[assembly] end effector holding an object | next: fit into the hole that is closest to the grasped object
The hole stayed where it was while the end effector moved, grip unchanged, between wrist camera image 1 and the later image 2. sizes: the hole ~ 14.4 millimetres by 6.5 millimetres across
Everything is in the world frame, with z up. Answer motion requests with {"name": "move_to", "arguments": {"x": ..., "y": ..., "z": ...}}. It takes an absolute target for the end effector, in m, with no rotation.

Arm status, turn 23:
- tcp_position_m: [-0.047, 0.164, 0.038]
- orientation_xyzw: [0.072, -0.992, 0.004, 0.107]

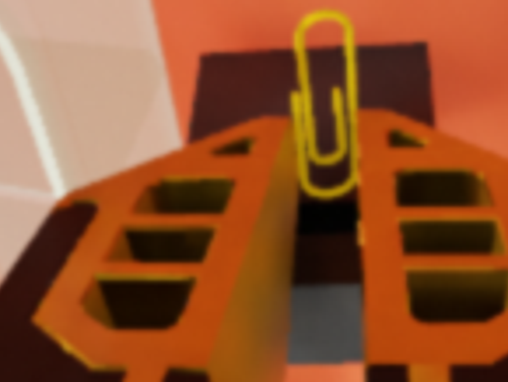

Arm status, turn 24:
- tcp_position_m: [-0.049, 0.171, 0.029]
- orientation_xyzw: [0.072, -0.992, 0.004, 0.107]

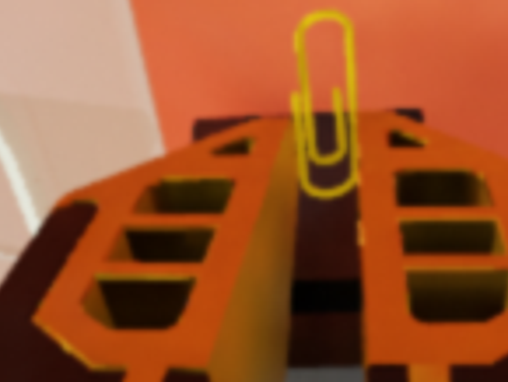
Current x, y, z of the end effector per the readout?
[-0.049, 0.171, 0.029]
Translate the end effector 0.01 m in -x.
{"name": "move_to", "arguments": {"x": -0.059, "y": 0.171, "z": 0.029}}
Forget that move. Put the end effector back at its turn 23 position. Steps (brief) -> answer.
Now at [-0.049, 0.171, 0.029]
Move by [0.002, -0.007, 0.009]
x: -0.049 + 0.002 = -0.047
y: 0.171 - 0.007 = 0.164
z: 0.029 + 0.009 = 0.038
Final answer: {"name": "move_to", "arguments": {"x": -0.047, "y": 0.164, "z": 0.038}}
